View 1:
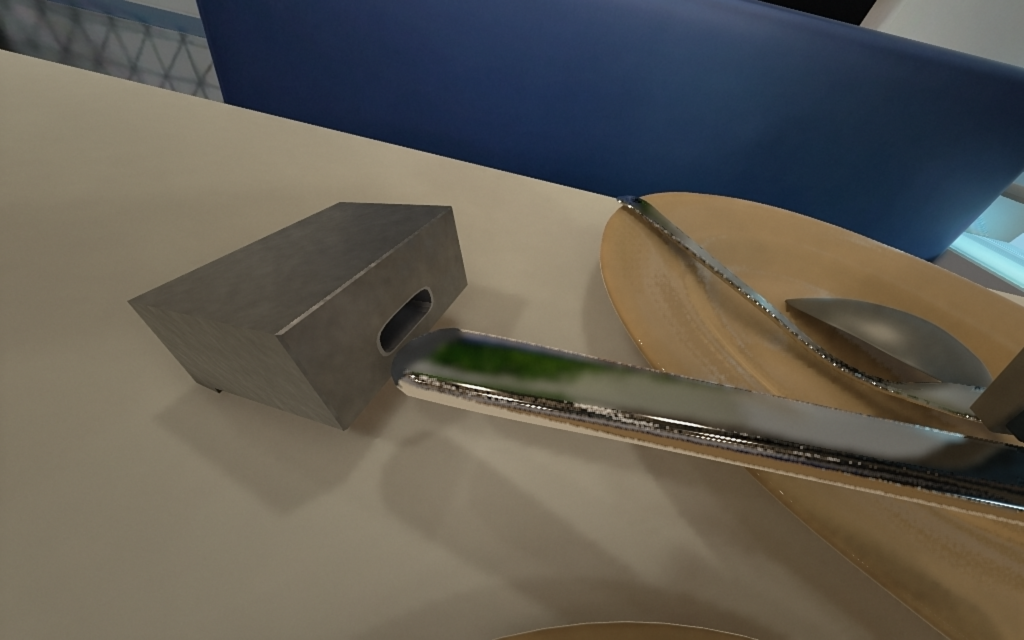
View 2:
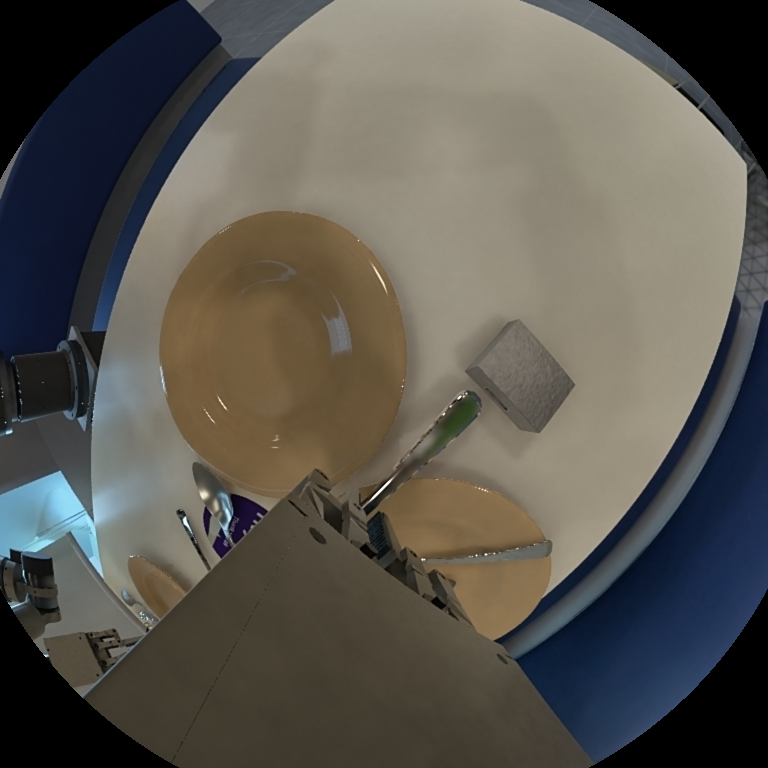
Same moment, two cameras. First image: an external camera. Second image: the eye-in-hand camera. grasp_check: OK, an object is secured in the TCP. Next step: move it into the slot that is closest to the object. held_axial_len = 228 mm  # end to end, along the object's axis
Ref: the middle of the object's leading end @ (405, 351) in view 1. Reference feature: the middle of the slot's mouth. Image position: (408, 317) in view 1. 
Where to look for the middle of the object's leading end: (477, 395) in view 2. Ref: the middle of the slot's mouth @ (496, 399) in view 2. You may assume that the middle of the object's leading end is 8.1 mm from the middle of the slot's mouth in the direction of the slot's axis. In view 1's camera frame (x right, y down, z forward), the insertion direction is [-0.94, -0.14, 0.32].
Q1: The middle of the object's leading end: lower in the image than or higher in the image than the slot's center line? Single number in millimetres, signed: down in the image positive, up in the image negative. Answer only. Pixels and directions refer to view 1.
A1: 7.6

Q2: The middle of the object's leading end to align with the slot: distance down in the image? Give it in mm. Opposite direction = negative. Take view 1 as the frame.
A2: -7.6

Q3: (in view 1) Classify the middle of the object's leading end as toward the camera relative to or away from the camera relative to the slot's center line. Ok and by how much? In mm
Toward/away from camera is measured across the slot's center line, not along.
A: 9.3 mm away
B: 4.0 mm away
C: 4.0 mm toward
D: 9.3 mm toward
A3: D
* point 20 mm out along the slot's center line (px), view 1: (481, 330)
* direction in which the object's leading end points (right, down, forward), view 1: [-0.93, -0.15, 0.33]
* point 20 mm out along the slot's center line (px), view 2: (476, 422)
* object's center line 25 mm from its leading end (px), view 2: (449, 424)
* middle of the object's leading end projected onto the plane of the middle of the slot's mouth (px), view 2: (485, 386)
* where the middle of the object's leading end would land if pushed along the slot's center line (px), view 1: (374, 345)

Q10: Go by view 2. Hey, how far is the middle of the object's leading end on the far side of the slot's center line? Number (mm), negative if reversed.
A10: -4.5

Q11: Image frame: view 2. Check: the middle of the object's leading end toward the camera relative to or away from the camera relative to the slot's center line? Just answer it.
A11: toward

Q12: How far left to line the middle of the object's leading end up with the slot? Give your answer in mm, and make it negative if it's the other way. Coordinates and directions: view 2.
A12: -11.1

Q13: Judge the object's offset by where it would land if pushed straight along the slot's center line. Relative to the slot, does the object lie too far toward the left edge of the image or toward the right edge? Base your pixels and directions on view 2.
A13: It lies too far toward the left edge.
